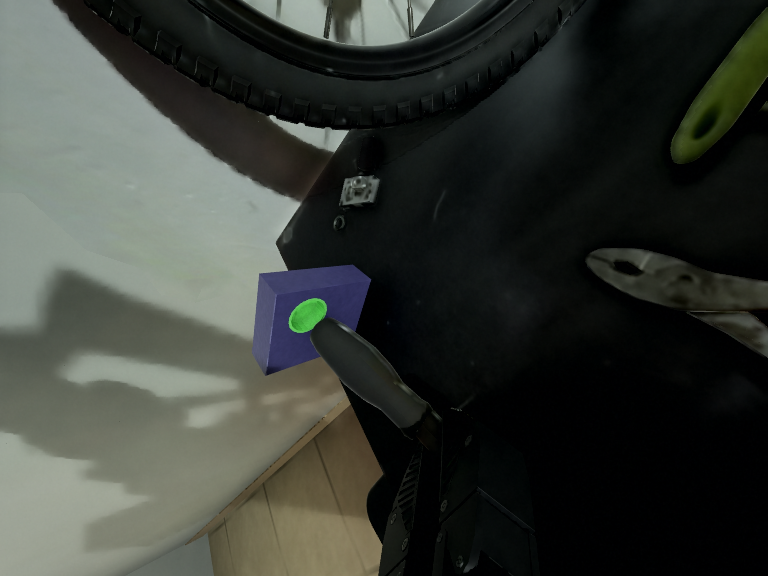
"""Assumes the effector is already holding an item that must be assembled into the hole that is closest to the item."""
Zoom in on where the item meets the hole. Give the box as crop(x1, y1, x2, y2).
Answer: crop(240, 260, 410, 430)
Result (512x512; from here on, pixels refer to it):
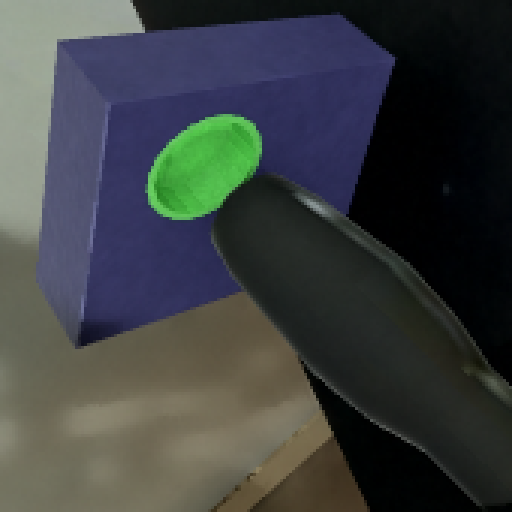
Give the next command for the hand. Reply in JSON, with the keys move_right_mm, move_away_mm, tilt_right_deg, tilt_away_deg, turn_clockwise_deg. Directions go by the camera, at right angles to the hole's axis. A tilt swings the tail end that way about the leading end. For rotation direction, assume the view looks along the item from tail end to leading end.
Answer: {"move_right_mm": -1.1, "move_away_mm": -10.4, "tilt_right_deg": -3, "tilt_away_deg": -7, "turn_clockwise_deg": 0}
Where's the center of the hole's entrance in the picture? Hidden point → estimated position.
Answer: (206, 168)
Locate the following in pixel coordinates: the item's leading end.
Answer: (239, 199)
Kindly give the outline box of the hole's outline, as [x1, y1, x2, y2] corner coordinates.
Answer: [154, 122, 254, 212]
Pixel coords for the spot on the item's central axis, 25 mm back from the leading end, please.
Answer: (299, 260)
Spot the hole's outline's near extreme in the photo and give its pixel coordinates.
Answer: (181, 139)
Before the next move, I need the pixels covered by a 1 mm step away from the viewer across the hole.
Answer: 2.5
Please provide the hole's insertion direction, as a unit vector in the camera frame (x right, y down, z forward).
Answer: [-0.65, -0.52, 0.56]
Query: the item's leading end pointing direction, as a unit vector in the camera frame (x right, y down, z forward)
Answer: [-0.71, -0.55, 0.44]
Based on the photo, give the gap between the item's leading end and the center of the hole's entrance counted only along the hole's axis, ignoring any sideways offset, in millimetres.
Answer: 6.9 mm
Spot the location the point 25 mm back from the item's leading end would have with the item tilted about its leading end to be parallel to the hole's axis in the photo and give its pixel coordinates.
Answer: (291, 259)
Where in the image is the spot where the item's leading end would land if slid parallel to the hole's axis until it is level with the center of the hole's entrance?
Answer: (226, 184)
